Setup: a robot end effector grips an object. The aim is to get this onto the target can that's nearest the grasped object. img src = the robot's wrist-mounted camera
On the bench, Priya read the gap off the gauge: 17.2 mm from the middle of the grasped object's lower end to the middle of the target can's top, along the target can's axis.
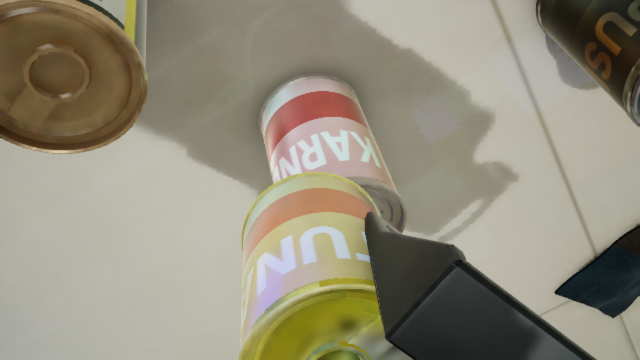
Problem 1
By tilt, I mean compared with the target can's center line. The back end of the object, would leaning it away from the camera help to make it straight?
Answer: Yes
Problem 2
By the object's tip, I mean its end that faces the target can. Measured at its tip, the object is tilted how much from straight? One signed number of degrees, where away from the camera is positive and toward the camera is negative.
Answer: +21°
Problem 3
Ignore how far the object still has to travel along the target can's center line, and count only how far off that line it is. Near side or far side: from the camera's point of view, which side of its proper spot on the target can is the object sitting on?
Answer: Near side
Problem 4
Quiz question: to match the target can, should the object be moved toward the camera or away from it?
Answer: Away from it
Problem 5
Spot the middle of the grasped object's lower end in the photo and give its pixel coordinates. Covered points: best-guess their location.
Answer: (313, 237)
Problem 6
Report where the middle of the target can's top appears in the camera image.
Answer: (346, 229)
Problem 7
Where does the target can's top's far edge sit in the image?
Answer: (356, 267)
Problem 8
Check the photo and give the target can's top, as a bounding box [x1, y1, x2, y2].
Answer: [284, 182, 407, 271]
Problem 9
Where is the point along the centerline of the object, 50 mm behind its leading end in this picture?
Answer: (328, 313)
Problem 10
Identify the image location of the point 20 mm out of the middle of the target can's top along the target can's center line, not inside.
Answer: (358, 265)
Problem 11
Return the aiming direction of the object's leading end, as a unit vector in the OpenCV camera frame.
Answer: [-0.10, -0.37, 0.92]
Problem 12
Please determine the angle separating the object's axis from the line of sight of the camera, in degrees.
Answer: 28°
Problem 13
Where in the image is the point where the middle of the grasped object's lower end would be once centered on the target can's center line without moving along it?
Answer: (356, 260)
